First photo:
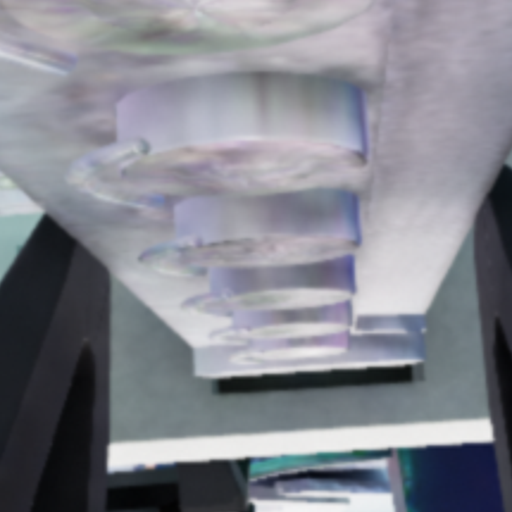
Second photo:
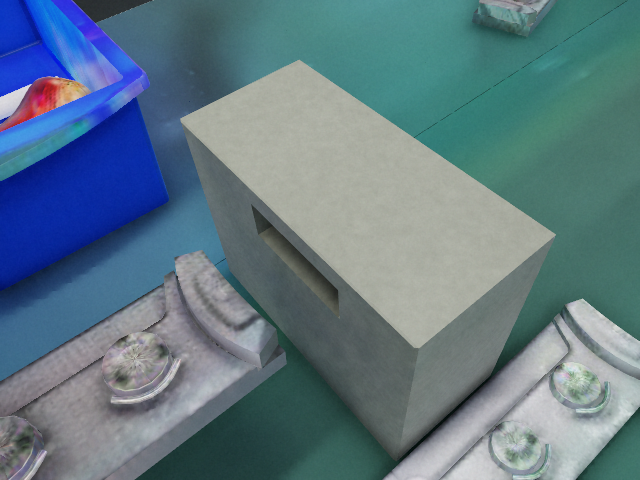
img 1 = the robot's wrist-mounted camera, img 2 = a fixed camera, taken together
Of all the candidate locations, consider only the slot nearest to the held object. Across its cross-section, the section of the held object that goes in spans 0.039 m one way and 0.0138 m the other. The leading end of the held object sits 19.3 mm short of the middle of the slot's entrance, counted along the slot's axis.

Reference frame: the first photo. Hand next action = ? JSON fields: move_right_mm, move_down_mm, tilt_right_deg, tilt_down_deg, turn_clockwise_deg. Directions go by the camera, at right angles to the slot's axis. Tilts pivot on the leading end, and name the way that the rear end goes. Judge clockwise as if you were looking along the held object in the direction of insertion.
{"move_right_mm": 1.7, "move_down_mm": 0.1, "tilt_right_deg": 2, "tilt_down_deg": -4, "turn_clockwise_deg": 0}
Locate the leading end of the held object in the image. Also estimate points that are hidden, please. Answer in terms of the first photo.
x=309, y=331
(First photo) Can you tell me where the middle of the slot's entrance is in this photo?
x=317, y=349
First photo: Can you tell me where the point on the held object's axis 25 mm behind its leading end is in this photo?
x=306, y=314
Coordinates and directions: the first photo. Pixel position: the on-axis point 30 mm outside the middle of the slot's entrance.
x=320, y=321
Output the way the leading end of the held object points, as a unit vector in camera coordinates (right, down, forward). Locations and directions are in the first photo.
[-0.01, 0.25, 0.97]
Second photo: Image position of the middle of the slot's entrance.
x=293, y=259
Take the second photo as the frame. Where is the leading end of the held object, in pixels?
x=240, y=301
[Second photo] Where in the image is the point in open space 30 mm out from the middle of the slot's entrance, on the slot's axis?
x=202, y=319
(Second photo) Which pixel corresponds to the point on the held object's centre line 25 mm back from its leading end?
x=157, y=356
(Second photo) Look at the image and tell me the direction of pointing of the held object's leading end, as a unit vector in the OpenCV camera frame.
[0.76, -0.50, 0.42]
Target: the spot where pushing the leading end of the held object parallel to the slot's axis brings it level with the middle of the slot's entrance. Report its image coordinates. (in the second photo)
x=297, y=263
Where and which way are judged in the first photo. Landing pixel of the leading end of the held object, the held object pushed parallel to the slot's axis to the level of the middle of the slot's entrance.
x=307, y=348
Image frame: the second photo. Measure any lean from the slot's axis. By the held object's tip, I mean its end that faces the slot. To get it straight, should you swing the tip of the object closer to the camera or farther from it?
closer
